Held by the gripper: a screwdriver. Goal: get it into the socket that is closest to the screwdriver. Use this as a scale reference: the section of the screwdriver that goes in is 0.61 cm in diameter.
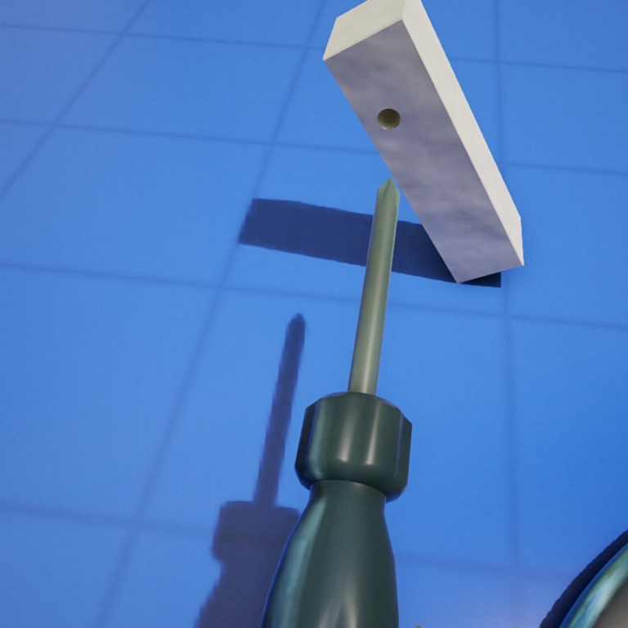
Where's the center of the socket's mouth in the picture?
(388, 119)

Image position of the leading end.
(390, 179)

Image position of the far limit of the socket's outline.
(387, 129)

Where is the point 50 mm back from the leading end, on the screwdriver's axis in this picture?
(369, 335)

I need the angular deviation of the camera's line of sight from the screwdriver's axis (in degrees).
43.1°

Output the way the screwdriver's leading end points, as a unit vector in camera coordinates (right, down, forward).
[0.16, -0.82, 0.55]

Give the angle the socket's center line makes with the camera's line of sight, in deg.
31.5°

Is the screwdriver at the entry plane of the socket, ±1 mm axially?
no

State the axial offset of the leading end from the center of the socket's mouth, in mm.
28.0 mm

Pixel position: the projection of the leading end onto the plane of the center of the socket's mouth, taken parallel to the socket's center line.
(399, 122)

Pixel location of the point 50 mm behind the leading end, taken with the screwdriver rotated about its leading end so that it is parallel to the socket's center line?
(369, 320)

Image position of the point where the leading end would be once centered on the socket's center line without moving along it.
(379, 175)

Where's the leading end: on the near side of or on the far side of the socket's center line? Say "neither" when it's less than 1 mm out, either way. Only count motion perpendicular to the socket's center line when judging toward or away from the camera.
neither

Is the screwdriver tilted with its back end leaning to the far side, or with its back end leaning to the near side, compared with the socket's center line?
far side
